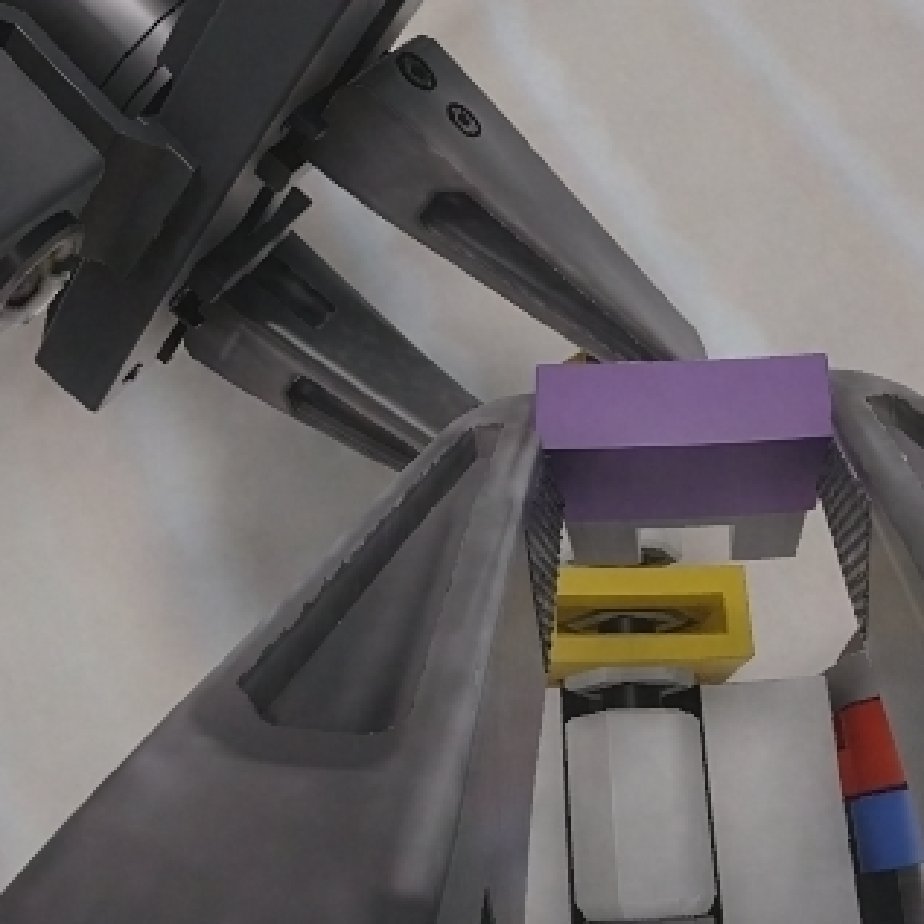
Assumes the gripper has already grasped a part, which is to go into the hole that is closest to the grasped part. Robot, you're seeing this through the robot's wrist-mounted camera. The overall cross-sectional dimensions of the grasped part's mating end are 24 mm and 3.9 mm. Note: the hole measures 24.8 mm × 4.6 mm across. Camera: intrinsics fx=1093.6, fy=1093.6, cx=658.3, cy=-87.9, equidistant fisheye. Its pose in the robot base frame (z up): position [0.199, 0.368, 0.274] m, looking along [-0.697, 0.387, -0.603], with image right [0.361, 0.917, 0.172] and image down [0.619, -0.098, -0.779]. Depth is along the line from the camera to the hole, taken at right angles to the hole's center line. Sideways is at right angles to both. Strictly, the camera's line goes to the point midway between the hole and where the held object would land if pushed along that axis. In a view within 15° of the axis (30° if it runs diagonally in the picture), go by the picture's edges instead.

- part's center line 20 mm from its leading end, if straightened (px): (725, 493)
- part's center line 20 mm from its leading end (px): (684, 497)
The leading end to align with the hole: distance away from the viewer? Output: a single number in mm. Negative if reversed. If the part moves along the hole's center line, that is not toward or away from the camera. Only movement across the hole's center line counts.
3.4
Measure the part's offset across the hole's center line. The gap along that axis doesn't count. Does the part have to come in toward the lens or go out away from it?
out
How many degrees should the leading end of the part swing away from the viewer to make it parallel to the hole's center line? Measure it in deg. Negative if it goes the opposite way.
-7
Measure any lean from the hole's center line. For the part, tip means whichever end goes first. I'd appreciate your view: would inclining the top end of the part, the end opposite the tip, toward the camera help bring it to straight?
No
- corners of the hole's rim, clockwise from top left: (555, 595), (724, 593), (728, 632), (556, 636)
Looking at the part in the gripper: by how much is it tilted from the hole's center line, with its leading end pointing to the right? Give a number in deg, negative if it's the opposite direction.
9
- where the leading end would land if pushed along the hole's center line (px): (632, 635)
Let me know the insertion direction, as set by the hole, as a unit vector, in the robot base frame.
[0.00, 0.00, -1.00]
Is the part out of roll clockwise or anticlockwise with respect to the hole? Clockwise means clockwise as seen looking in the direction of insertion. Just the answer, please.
clockwise
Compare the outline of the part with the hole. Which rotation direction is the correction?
Counterclockwise
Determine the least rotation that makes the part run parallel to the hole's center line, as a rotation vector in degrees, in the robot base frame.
[-11, 3, 0]
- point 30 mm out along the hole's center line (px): (681, 553)
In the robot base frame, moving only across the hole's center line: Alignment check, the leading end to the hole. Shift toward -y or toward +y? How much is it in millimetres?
2.3 mm +y
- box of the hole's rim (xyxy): [555, 593, 728, 636]
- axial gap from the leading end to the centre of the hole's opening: 38.6 mm
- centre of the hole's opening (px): (641, 615)
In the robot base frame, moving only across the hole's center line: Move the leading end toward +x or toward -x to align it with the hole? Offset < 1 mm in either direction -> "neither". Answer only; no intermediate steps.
-x
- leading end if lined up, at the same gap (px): (696, 531)
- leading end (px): (685, 555)
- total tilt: 11°
